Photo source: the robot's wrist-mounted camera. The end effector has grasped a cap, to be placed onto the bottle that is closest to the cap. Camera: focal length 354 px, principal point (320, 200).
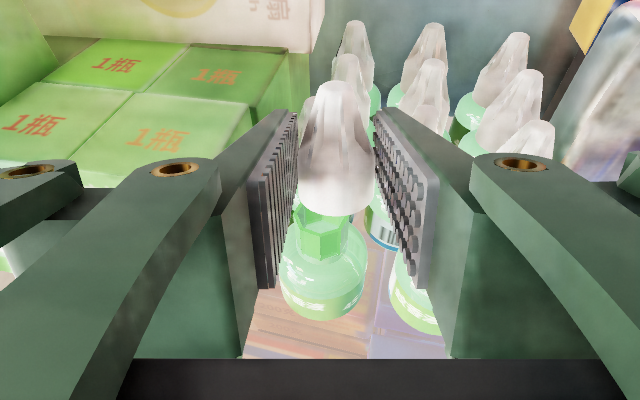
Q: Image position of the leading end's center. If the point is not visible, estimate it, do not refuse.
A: (336, 191)
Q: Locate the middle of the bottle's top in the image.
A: (321, 214)
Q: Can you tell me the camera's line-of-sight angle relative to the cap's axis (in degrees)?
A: 51.9
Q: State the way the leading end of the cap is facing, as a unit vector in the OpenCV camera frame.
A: [0.03, 0.77, 0.63]
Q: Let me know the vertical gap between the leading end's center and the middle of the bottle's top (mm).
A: 11.9
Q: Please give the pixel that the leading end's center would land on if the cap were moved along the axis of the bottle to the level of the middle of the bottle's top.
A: (335, 212)
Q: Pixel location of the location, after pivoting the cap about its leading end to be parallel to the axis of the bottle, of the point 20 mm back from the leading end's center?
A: (337, 148)
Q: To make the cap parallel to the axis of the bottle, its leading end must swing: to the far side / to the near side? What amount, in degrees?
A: 8.5° to the far side
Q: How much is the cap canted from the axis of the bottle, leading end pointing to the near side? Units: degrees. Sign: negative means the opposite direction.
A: 8.5
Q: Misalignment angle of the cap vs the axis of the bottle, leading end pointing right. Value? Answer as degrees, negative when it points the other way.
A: 1.3
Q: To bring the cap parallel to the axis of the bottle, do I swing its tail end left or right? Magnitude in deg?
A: 1.3° right
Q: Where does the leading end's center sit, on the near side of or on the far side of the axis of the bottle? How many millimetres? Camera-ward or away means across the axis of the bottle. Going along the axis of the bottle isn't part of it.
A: 0.6 mm to the far side
